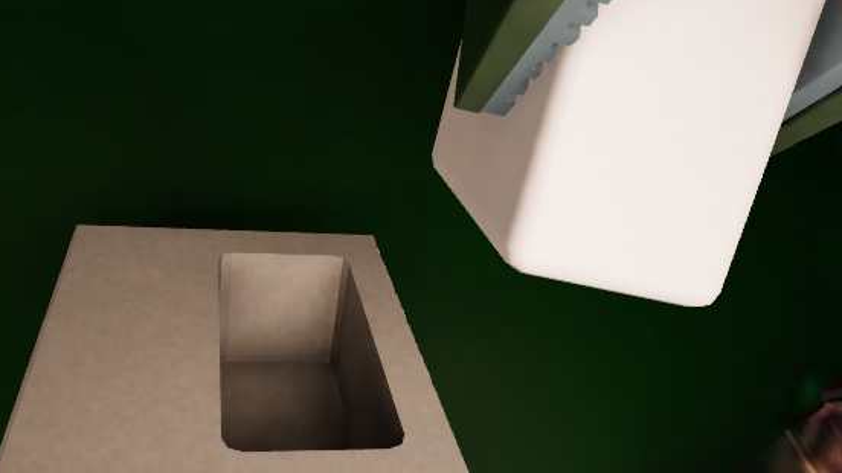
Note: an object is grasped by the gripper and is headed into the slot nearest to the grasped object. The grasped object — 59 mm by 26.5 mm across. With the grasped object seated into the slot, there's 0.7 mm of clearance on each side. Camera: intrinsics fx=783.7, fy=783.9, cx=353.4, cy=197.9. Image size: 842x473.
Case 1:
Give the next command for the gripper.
Swing the object's rear end 4.6° left and 10.7° toward the camera, pivoting on its leading end. Roll it 7.9° counterclockwise, as seen from its rear end. Shift the object 0.0361 m left and 0.0100 m away from the camera. Then push it straight in.
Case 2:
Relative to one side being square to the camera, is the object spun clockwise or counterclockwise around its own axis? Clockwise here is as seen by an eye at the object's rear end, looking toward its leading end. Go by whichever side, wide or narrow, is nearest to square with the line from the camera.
Counterclockwise
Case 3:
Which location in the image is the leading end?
(539, 227)
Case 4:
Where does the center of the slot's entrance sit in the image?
(297, 333)
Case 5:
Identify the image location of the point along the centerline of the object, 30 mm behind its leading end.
(598, 26)
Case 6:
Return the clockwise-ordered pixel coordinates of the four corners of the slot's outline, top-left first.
(217, 252), (346, 256), (409, 448), (221, 452)
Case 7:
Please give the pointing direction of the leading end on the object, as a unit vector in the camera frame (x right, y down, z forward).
[-0.23, 0.95, 0.23]
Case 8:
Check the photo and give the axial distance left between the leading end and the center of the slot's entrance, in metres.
0.0332 m
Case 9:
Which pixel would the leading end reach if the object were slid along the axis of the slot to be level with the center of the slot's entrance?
(496, 405)
